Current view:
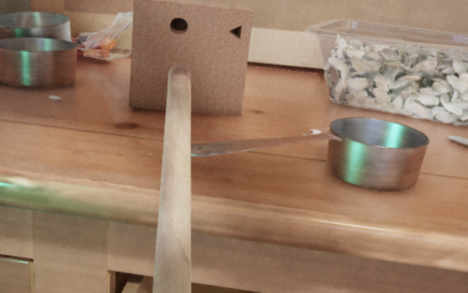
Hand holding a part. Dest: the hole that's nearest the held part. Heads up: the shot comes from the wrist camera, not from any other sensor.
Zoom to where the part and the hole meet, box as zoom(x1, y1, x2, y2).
zoom(130, 0, 250, 120)
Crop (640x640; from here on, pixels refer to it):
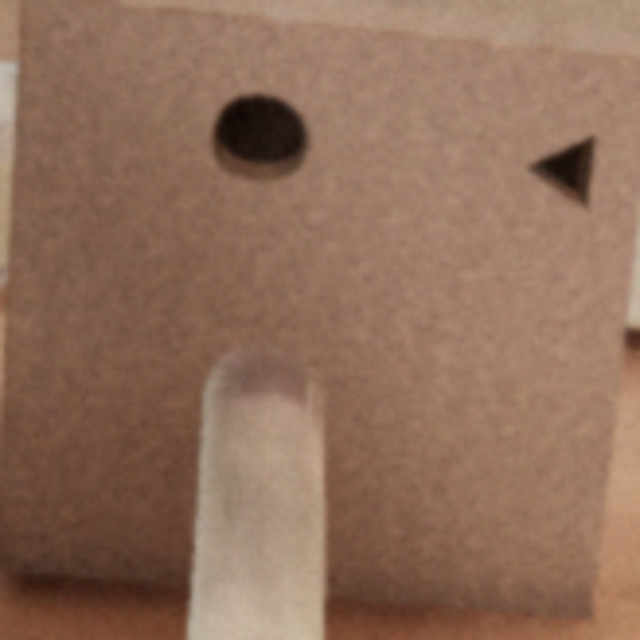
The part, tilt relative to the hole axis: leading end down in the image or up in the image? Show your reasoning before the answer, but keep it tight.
Leading end at (263, 383)
30 mm back along its center line: (258, 542)
If it were straight, that would be at (258, 452)
The difference has a component of 93.2 px down in the image
At about 10.81 px/mm, that's 93.2 / 10.81 = 8.6 mm
Its tail end leans asin(8.6 / 30) = 17° that way, so its leading end points up in the image
Answer: up
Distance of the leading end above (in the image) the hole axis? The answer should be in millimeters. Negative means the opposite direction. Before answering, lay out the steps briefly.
Leading end at (263, 383), hole at (259, 140)
Gap along the axis ≈ 148.1 mm
Pushed straight in, it lands at (279, 172)
Its miss has a component of 32.3 px down in the image
Scale that way ≈ 6.97 px/mm
Offset = 32.3 / 6.97 = 4.6 mm
Answer: -4.6
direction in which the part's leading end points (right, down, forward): [-0.06, -0.59, 0.81]
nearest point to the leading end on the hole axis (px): (234, 337)
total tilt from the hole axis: 17°
